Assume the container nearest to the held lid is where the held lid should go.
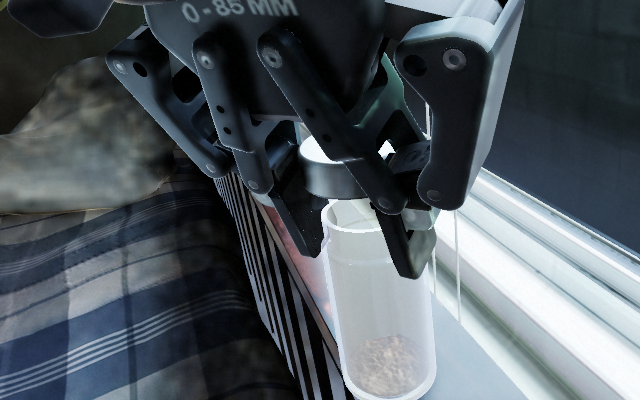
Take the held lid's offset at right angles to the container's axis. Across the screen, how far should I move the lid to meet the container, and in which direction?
1.3 mm to the right
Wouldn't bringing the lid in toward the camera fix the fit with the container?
No
